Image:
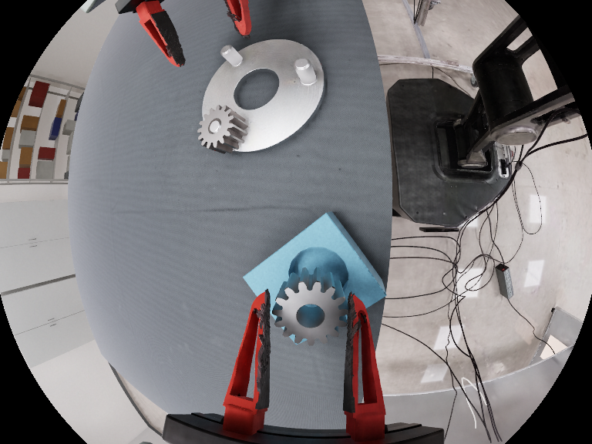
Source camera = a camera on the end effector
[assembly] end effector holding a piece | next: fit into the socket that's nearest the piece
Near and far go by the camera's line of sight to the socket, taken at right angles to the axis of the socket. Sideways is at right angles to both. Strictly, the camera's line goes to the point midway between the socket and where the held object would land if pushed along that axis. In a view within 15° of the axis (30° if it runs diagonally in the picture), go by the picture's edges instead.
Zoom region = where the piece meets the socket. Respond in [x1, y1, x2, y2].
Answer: [270, 230, 400, 360]
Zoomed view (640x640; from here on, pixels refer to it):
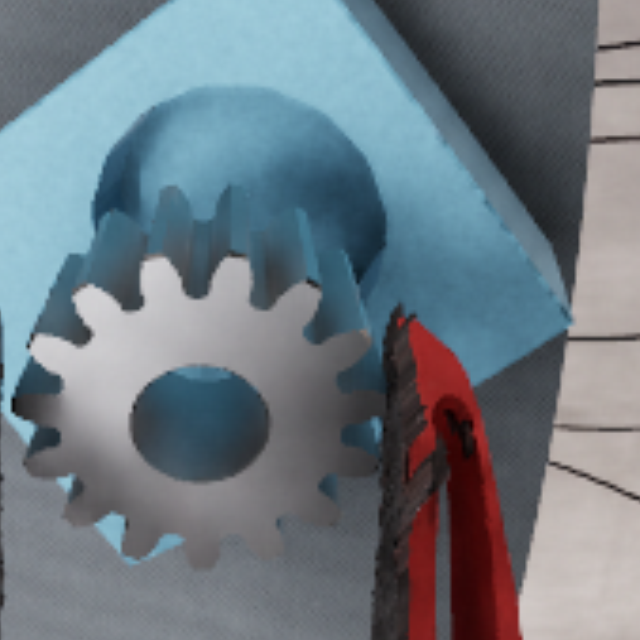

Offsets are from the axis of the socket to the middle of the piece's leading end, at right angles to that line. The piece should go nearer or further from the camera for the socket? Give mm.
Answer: Nearer, 7.8 mm.

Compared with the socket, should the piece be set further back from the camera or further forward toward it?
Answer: Further forward

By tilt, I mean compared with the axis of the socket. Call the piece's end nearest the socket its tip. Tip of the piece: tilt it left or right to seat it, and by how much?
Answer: Right by 10°

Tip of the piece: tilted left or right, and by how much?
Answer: Left by 10°
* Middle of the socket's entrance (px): (235,231)
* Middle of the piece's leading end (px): (206,330)
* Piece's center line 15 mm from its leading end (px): (203,382)
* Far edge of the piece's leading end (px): (141,450)
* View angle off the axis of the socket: 22°
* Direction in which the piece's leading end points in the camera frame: [0.10, -0.08, 0.99]
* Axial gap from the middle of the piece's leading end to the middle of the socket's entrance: 17.5 mm
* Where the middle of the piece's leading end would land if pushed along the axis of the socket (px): (231,283)
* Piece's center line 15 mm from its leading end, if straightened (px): (180,380)
